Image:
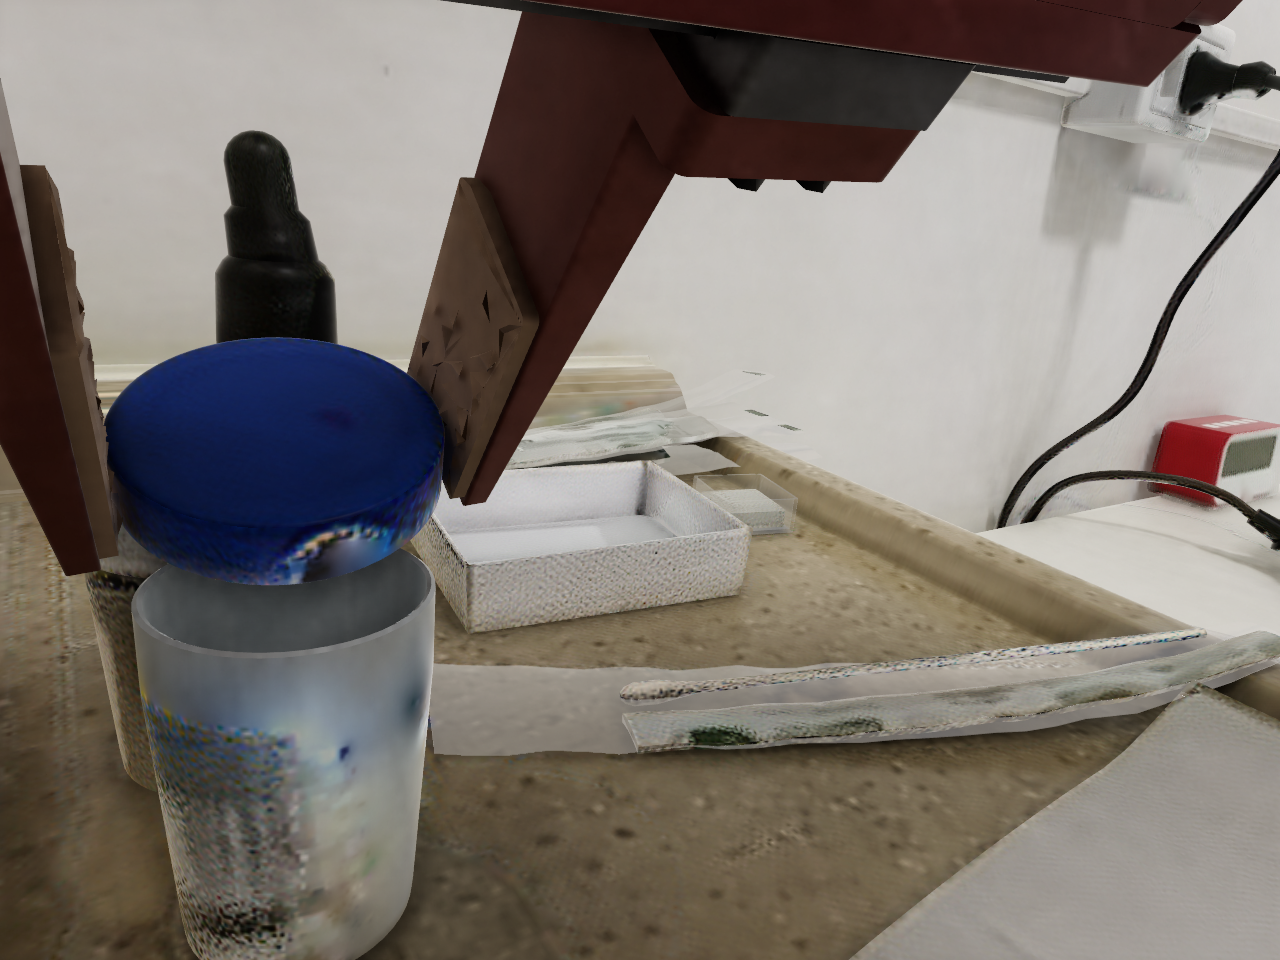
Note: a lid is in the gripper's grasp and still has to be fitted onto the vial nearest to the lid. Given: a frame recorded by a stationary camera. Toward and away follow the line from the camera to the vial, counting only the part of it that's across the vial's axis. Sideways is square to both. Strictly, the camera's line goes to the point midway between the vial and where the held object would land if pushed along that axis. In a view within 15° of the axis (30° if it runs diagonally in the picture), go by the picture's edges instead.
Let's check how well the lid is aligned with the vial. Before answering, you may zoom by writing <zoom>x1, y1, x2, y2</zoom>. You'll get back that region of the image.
<zoom>0, 280, 530, 810</zoom>
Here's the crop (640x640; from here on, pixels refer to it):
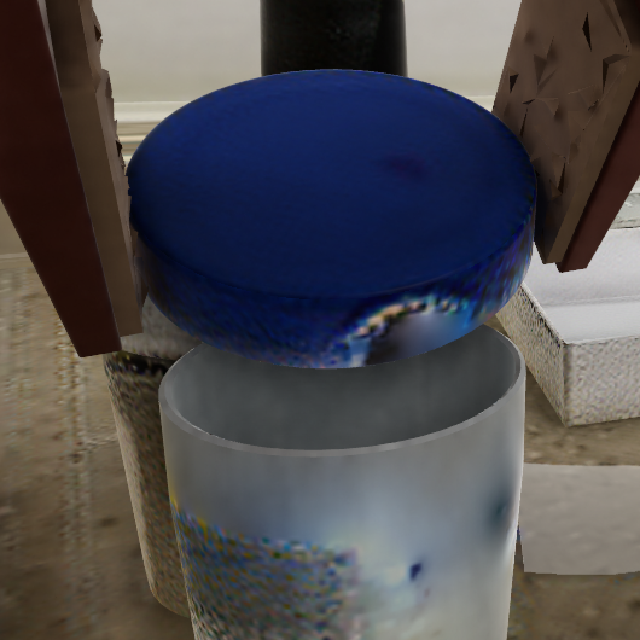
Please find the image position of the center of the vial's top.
(352, 367)
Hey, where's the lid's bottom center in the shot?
(346, 236)
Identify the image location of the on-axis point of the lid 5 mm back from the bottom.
(344, 200)
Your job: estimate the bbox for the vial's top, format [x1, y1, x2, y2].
[159, 303, 526, 453]
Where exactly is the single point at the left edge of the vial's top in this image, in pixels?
(157, 381)
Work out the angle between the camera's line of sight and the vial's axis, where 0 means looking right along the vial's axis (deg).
65°
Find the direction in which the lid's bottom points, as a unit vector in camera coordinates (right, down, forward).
[-0.21, 0.76, 0.62]
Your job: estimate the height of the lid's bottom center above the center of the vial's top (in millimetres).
12.4 mm
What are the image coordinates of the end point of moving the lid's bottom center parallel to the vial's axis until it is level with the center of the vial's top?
(350, 339)
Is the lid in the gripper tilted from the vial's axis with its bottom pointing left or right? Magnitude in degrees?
right, 1°
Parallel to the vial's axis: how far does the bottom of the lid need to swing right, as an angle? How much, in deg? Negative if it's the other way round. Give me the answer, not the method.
-1
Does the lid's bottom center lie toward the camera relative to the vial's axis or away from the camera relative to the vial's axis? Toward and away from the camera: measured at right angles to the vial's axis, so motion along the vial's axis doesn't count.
away
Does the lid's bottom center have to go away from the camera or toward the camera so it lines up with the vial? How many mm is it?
toward, 7.5 mm
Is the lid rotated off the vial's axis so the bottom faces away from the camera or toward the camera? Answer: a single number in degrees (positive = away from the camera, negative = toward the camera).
22
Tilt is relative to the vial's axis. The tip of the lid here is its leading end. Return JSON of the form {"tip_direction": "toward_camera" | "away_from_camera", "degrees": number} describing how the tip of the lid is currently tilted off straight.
{"tip_direction": "away_from_camera", "degrees": 22}
